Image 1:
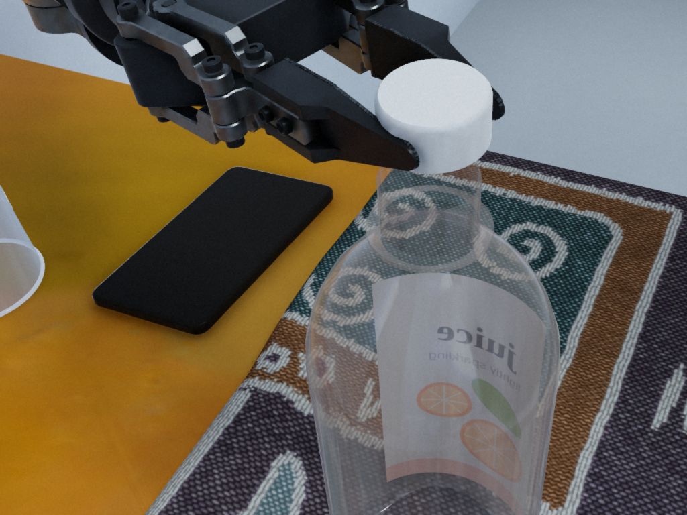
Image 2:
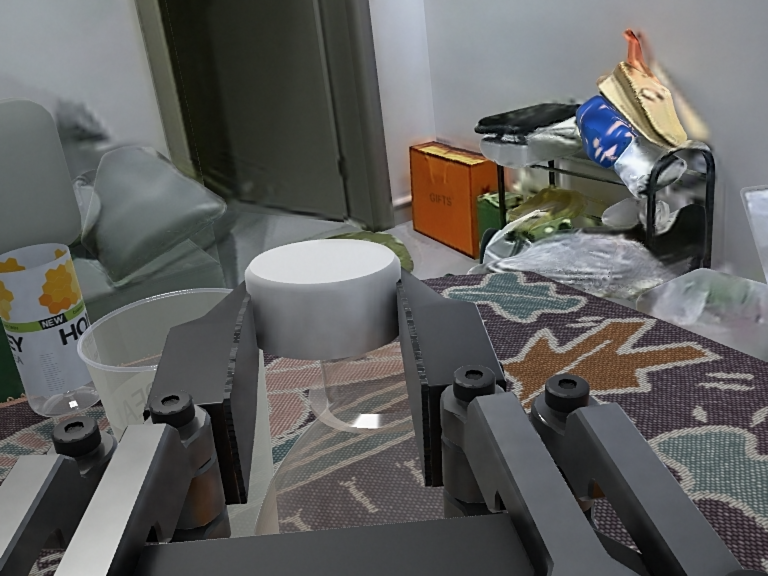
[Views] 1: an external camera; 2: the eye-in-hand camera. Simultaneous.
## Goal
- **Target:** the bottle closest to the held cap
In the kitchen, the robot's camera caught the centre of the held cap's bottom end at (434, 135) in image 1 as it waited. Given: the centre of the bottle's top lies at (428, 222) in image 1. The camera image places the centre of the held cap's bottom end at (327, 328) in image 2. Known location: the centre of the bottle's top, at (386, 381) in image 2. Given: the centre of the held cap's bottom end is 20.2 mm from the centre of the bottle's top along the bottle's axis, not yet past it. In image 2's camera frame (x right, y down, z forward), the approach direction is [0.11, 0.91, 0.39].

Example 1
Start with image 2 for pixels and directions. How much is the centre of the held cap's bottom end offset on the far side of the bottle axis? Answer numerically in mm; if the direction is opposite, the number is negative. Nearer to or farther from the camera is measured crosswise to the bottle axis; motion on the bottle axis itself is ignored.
-9.5

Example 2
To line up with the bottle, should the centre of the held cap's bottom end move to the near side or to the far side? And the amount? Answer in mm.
9.5 mm to the far side

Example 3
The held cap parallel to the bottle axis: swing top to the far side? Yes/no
no

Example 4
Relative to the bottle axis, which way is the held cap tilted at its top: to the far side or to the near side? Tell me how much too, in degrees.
3° to the far side

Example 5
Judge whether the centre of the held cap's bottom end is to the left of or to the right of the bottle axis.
left

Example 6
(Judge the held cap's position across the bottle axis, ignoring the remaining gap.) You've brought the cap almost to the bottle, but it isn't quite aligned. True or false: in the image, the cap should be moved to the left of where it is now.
False
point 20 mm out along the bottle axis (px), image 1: (427, 167)
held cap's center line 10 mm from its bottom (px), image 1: (433, 107)
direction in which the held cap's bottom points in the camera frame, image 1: [0.10, 0.67, 0.74]
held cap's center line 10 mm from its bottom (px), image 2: (324, 284)
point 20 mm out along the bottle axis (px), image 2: (376, 303)
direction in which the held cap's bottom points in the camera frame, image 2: [0.05, 0.94, 0.34]
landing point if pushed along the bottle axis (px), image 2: (340, 409)
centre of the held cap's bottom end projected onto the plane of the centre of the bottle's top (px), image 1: (434, 190)

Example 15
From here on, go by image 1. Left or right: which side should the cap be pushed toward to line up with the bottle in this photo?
left

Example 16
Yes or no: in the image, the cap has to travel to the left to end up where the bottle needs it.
Yes

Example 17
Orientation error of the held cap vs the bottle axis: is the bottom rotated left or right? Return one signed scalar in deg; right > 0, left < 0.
+1
